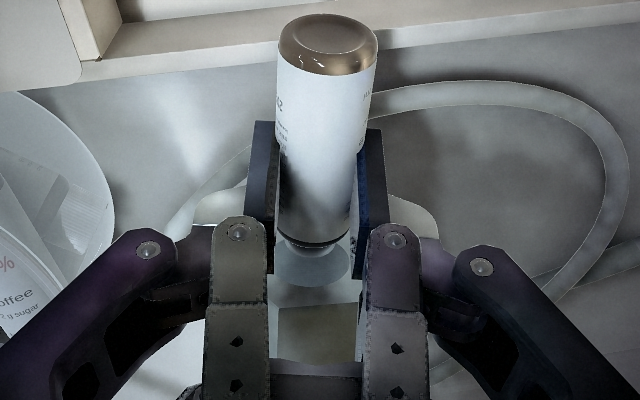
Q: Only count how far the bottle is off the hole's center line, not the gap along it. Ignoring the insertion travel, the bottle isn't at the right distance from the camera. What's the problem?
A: It's too far from the camera.
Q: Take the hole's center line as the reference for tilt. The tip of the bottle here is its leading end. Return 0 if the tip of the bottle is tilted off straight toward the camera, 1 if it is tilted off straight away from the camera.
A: 1
